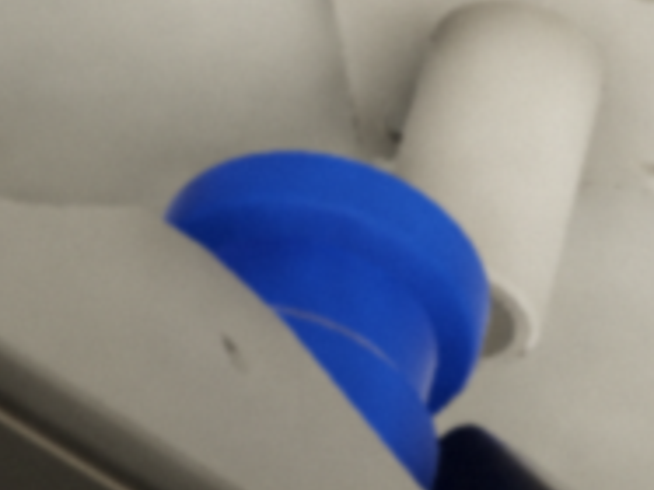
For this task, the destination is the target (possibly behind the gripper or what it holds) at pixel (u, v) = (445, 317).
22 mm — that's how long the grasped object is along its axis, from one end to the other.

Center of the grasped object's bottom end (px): [324, 271]
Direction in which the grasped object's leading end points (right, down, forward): [0.23, -0.66, 0.71]
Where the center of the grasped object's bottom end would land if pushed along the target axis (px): [336, 233]
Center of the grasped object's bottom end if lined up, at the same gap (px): [434, 355]
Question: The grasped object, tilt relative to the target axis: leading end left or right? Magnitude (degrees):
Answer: Left, 0.5 deg
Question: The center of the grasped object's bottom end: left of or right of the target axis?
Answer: Left
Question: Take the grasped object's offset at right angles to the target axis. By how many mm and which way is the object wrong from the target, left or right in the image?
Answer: 5.6 mm left
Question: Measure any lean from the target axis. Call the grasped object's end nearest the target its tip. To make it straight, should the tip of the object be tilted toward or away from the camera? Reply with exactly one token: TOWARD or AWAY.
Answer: TOWARD
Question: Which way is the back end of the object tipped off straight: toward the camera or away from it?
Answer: The back end is tipped toward the camera.
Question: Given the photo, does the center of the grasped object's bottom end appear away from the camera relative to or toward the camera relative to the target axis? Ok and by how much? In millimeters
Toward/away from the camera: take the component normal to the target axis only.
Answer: Toward, 3.8 mm
